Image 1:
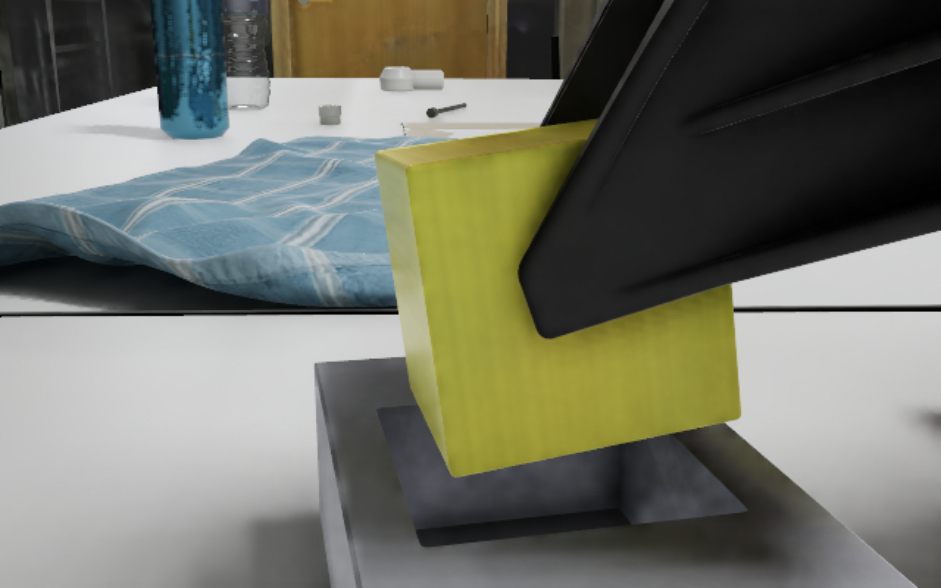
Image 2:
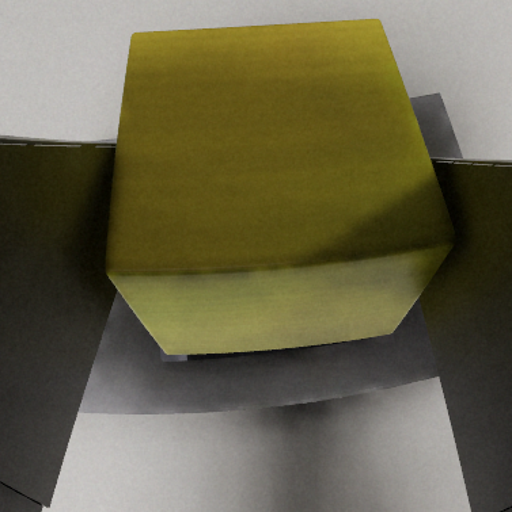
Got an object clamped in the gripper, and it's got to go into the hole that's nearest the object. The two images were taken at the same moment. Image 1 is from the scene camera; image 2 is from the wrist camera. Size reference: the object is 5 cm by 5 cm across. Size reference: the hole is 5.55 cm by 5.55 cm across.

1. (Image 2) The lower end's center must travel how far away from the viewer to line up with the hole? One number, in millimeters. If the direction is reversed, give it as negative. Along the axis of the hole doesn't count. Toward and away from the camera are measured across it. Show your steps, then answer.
Image 2: lower end at (269, 250), hole at (261, 248)
Image 1: lower end at (558, 403), hole at (542, 453)
Let g be the gap along the axis, d the offset away from image 2's camera, and s the offset to the right in image 2
s ≈ 1.7 mm
In image 2 it looks -1.1 mm out along the axis: 0.3 g + 0.95 d - 0.02 s = -1.1
In image 1 it looks 9.5 mm out along the axis: 0.9 g - 0.2 d + 0.39 s = 9.5
Solving: g = 8.9 mm, d = -3.9 mm
Answer: +3.9
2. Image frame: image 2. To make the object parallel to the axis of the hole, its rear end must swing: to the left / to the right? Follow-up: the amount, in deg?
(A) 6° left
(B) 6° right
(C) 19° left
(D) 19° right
A
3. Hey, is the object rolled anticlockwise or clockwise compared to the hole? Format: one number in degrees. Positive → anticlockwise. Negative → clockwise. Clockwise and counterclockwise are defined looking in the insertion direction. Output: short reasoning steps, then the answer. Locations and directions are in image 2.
Across its lower end, its midline runs from (164, 256) to (372, 239)
Matched to the hole, that would run from (164, 257) to (372, 237)
So it's rolled about 1° clockwise
Answer: -1
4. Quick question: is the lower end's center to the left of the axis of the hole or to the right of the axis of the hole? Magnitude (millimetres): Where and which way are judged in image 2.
right, 1.7 mm
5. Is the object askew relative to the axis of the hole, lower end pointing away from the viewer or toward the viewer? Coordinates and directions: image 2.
toward
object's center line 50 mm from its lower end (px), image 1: (526, 136)
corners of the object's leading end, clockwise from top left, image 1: (410, 390), (636, 347), (744, 420), (452, 480)
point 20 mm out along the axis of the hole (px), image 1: (545, 353)
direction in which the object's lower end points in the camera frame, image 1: [0.13, 0.97, 0.22]
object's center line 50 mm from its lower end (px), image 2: (268, 123)
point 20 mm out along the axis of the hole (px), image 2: (252, 222)
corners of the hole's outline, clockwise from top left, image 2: (154, 165), (348, 140), (391, 333), (161, 361)
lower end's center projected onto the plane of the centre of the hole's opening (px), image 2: (272, 260)
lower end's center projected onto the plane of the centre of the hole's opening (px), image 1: (556, 447)
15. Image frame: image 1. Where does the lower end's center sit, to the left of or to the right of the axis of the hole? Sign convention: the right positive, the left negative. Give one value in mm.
+2.8
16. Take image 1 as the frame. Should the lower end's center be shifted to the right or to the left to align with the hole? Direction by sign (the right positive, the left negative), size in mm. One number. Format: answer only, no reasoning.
-2.8
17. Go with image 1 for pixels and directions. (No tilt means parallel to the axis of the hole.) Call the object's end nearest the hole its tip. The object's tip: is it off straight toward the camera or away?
Toward, by 3°.
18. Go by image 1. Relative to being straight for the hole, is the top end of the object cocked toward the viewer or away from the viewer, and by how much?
Away from the viewer, 3°
